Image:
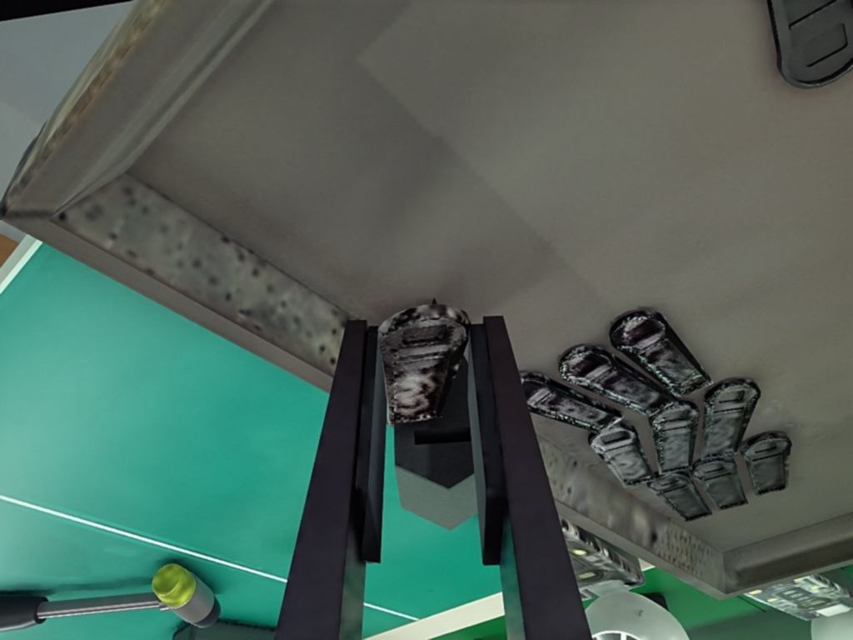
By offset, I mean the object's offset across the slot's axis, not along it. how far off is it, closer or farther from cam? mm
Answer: farther, 5.3 mm
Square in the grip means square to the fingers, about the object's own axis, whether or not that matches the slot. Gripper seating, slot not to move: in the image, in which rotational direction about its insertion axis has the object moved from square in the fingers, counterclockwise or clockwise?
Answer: Counterclockwise
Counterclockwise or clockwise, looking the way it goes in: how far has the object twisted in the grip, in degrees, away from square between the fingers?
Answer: counterclockwise, 9 degrees
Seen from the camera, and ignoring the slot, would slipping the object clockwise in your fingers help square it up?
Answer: Yes
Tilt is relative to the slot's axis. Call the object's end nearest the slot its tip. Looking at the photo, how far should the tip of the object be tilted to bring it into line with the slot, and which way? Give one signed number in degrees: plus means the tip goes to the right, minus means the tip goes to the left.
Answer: 5°
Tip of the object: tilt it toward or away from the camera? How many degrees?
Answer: Toward, 12°
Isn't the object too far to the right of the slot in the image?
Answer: No
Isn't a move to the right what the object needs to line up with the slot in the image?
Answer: Yes
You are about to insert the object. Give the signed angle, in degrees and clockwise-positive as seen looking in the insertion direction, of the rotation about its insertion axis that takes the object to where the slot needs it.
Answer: +8°
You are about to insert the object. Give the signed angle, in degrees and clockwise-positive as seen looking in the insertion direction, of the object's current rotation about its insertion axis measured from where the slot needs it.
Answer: -8°
